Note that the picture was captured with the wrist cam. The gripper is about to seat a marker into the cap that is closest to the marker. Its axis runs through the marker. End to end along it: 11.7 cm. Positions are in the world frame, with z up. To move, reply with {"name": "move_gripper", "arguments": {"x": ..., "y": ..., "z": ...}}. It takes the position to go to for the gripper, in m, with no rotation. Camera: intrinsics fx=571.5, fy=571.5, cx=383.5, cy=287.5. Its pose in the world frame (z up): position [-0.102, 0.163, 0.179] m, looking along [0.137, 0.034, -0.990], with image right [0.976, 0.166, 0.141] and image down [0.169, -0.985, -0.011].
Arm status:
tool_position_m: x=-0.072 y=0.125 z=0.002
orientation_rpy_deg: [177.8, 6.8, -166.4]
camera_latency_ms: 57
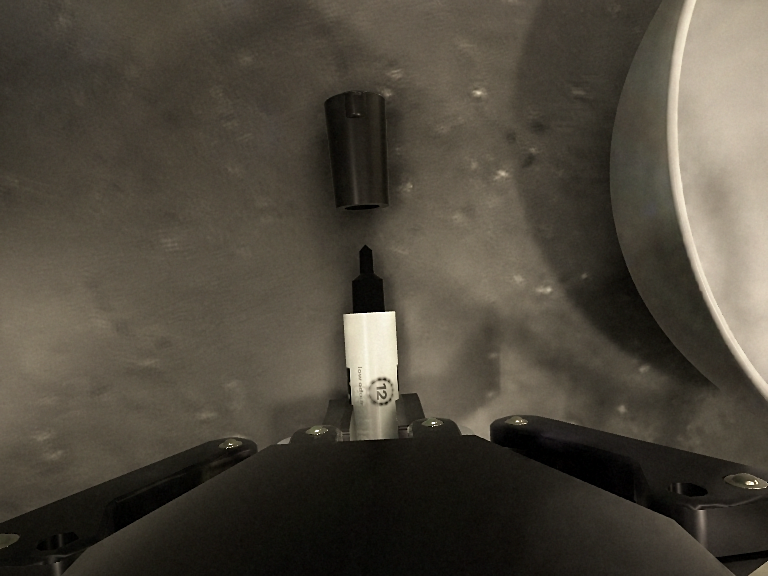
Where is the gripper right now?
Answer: x=-0.072 y=0.125 z=0.002
